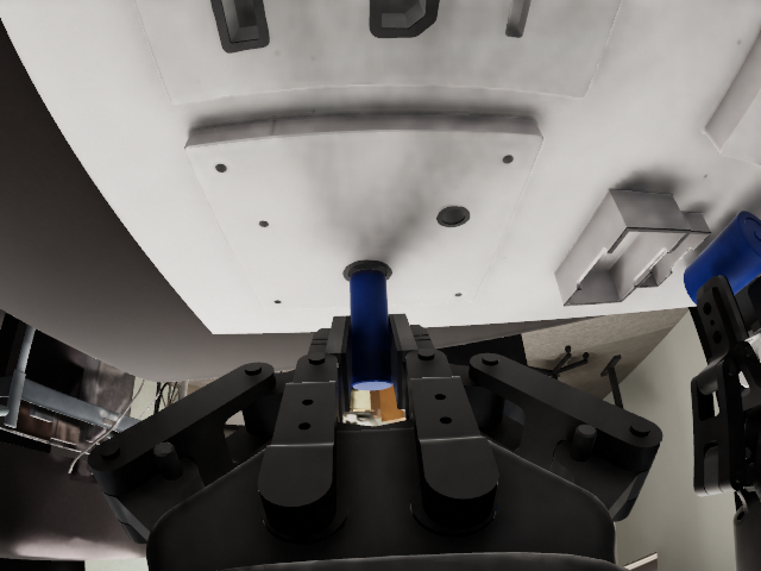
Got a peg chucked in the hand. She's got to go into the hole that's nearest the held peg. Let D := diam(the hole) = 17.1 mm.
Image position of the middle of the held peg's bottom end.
(367, 277)
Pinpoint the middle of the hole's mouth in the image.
(367, 273)
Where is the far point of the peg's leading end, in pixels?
(368, 286)
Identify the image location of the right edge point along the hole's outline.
(387, 272)
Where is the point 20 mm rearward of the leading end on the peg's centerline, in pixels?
(369, 319)
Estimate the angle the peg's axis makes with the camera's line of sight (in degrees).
60.8
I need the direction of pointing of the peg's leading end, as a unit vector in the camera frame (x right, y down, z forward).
[-0.05, -0.88, 0.47]
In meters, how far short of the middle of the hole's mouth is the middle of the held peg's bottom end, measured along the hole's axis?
0.000 m
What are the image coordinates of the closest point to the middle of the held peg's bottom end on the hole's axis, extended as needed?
(367, 274)
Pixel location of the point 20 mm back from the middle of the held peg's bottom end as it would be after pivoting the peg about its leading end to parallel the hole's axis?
(369, 318)
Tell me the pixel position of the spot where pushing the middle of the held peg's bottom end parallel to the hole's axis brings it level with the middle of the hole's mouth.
(367, 276)
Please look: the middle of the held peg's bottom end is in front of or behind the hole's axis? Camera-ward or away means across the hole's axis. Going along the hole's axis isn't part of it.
Behind
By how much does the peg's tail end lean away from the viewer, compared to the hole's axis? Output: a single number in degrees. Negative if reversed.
1.7
